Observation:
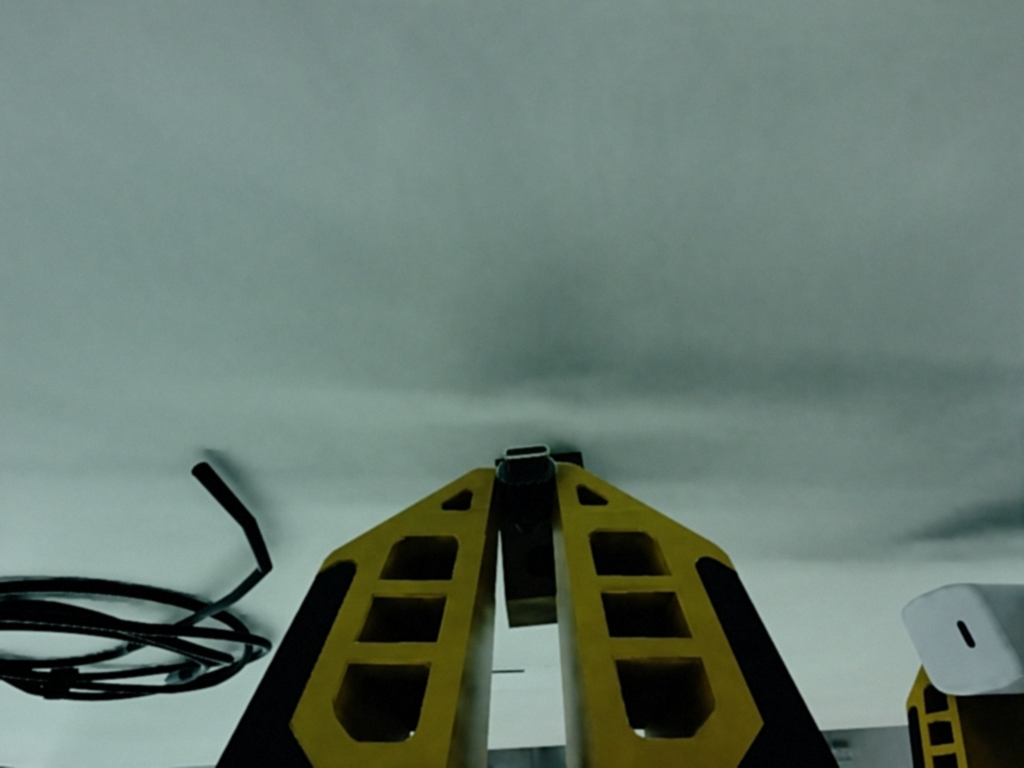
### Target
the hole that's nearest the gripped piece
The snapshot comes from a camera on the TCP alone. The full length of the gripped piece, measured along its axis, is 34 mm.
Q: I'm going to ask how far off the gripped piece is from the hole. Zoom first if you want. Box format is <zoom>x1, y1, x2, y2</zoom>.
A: <zoom>470, 390, 700, 620</zoom>
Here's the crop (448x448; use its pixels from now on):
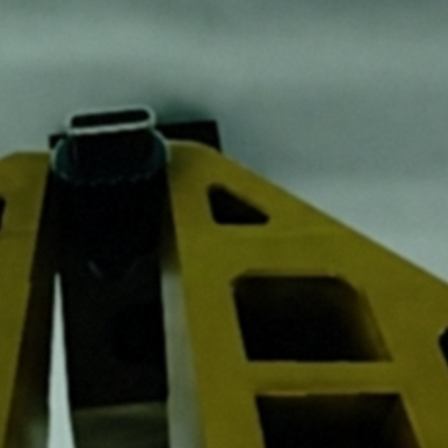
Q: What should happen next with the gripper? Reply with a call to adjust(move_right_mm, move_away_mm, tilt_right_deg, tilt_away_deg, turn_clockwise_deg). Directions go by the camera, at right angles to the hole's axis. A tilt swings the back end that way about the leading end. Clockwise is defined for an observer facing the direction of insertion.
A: adjust(5.8, -3.2, 0, 2, 0)
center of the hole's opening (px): [160, 330]
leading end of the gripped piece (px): [113, 263]
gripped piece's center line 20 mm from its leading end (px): [111, 187]
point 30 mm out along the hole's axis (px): [167, 223]
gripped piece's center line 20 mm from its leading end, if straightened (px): [111, 182]
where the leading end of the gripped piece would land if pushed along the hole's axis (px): [114, 304]
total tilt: 2 degrees
